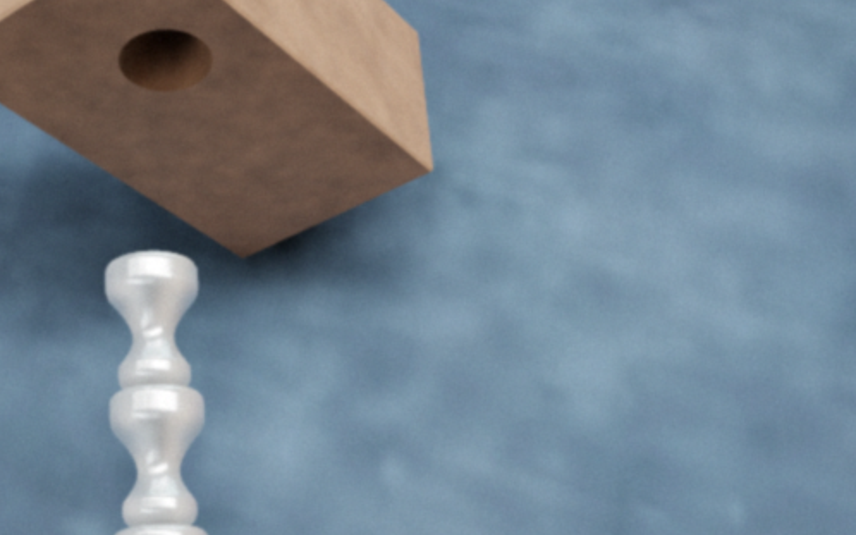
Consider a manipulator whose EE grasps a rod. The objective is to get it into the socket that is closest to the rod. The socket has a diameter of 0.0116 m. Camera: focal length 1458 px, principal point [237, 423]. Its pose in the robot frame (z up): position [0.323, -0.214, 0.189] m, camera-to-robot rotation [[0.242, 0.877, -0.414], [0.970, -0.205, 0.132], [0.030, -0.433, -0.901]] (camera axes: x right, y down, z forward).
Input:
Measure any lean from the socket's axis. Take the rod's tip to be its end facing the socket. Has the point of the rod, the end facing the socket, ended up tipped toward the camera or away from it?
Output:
Toward the camera
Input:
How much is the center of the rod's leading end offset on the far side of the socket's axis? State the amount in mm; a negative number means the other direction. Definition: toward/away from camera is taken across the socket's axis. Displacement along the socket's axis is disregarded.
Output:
5
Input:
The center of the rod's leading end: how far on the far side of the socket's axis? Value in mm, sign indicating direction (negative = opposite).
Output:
5
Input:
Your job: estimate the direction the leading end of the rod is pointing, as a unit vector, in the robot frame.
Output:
[-0.96, 0.19, 0.19]
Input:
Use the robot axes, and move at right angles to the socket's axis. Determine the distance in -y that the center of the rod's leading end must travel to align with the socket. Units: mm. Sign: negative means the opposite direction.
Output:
-2
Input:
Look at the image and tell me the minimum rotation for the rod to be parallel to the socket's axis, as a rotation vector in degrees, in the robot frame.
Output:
[-2, -11, -1]
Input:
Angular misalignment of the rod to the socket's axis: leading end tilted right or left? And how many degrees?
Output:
1° left
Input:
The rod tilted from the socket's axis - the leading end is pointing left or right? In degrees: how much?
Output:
1° left
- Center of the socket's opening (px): [165, 61]
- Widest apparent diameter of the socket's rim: 94 px
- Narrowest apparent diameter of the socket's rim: 62 px
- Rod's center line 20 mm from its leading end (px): [156, 428]
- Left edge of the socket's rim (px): [118, 61]
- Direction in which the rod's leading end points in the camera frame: [-0.04, -0.97, 0.25]
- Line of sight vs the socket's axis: 50°
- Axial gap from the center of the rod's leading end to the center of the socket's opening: 27 mm
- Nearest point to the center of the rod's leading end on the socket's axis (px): [168, 243]
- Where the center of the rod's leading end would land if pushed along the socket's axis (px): [149, 85]
